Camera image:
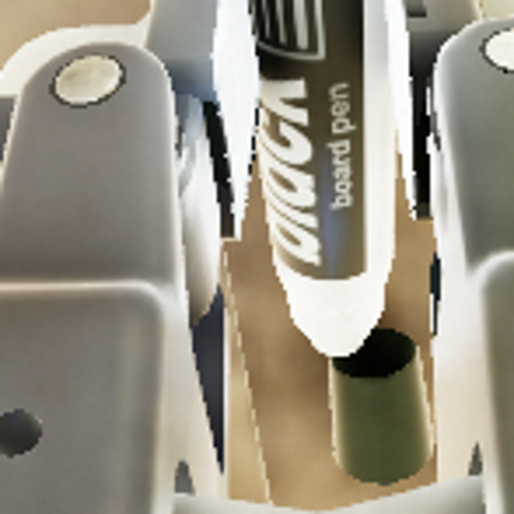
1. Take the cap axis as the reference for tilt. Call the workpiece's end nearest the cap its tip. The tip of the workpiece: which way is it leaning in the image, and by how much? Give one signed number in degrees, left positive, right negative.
3°

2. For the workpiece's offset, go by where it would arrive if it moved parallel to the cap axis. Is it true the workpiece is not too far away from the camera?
Yes

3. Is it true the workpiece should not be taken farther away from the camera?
No

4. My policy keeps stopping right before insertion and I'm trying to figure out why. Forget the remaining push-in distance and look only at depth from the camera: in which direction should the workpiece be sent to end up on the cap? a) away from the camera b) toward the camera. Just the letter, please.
a

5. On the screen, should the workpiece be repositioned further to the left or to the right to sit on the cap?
It should be repositioned further to the right.

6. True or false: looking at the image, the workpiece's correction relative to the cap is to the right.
True

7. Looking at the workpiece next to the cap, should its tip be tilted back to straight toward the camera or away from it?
Its tip should be tilted back toward the camera.

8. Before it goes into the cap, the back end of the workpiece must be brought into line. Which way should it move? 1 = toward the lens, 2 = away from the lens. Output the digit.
2

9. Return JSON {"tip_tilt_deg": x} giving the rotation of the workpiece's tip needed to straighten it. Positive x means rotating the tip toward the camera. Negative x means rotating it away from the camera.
{"tip_tilt_deg": 25}
